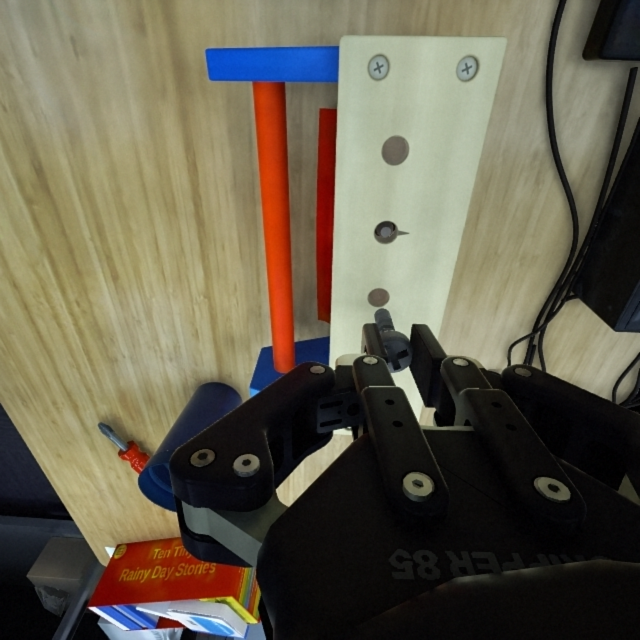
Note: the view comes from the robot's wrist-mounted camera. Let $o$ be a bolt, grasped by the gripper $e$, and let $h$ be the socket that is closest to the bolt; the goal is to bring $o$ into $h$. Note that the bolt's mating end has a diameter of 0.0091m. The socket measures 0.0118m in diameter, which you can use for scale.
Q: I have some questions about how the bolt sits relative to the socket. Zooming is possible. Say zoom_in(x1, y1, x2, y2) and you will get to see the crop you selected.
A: zoom_in(320, 250, 420, 350)
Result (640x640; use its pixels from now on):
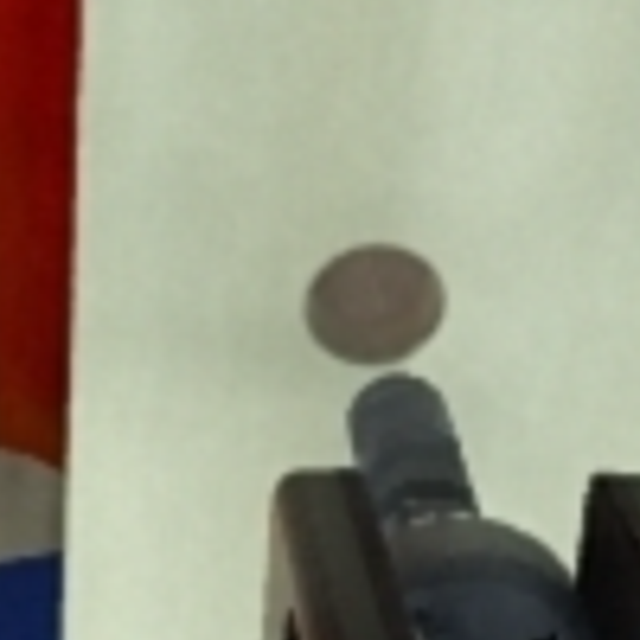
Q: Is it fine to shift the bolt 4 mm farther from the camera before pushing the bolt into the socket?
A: No. That move goes the wrong way. Tilt the bolt's rear end 7.4° farther from the camera, pivoting on its leading end. Shift the bolt 4 mm closer to the camera. Then push it straight in.
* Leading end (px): x=392, y=399
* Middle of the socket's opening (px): x=375, y=306
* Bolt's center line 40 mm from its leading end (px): x=448, y=617
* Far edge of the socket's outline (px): x=384, y=361
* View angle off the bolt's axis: 25.2°
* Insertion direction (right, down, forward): [0.05, -0.55, 0.84]
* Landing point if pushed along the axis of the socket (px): x=384, y=346
